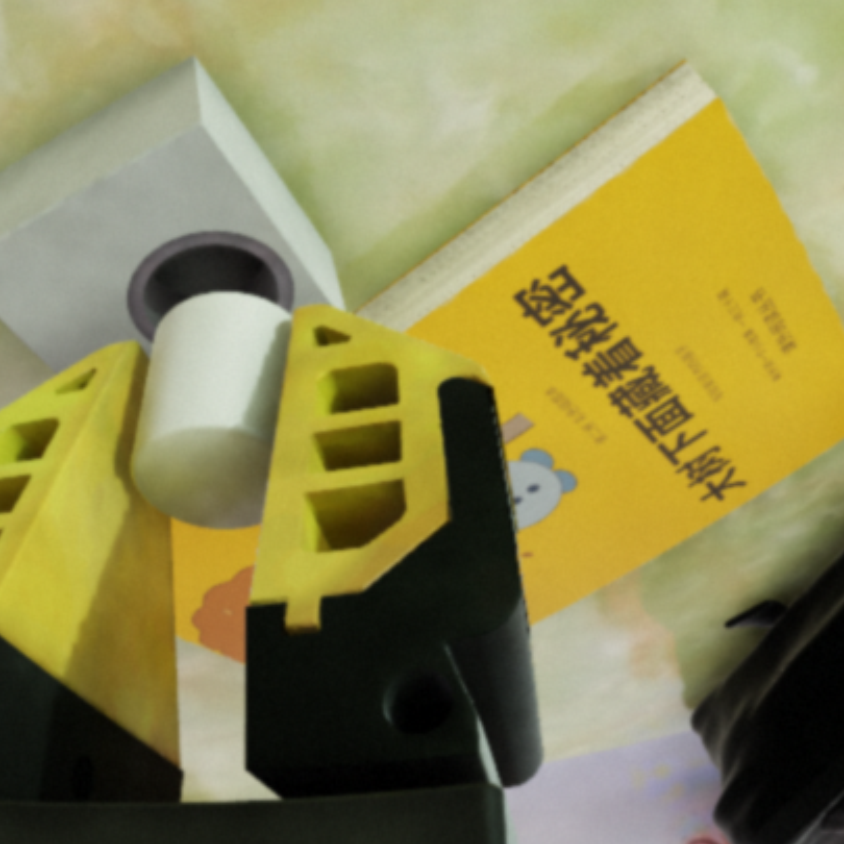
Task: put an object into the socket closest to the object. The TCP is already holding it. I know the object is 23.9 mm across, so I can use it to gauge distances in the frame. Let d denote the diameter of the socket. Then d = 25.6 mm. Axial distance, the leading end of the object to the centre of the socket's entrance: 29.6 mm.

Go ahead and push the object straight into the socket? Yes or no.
No. Tilt the object's tail end 9° right, pivoting on its leading end. Shift the object 2 mm left and 14 mm away from the camera. Then guide it straight in.
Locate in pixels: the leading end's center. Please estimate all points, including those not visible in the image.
(230, 350)
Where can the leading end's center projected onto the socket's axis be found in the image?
(222, 415)
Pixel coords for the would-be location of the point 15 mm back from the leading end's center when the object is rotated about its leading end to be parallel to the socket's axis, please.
(238, 422)
